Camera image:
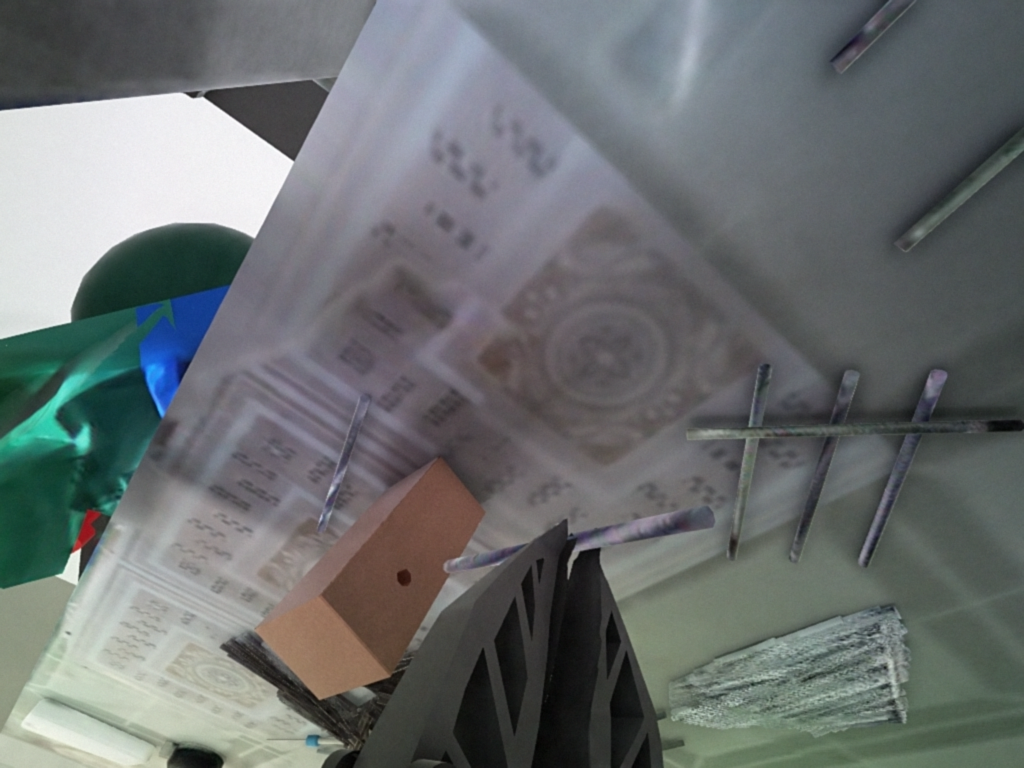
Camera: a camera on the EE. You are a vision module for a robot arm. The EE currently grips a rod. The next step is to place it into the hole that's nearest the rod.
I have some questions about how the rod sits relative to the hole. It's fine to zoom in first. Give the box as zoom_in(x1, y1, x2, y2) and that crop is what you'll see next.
zoom_in(340, 480, 510, 650)
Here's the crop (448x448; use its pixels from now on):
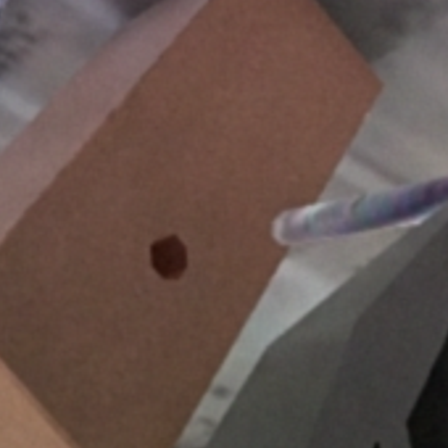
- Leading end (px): (286, 228)
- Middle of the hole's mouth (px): (169, 256)
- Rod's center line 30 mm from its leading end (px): (399, 206)
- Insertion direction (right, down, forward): [-0.73, 0.49, 0.47]
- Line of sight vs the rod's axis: 28°
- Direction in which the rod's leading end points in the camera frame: [-0.57, 0.37, 0.73]
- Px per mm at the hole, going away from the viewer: 5.4
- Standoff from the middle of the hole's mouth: 21.5 mm
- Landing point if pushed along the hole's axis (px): (190, 272)
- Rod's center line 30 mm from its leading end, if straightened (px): (439, 157)
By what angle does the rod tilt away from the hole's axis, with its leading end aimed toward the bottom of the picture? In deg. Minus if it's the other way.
-6
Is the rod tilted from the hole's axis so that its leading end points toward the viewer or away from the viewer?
Away
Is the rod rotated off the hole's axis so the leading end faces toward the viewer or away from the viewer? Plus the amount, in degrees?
Away, 18°
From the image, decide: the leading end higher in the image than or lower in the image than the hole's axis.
Lower
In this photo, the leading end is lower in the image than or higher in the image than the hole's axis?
Lower
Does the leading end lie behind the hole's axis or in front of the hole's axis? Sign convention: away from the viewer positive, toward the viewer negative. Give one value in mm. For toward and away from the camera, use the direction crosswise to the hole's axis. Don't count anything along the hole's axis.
2.8
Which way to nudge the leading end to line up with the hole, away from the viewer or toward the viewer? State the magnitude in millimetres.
Toward, 2.8 mm
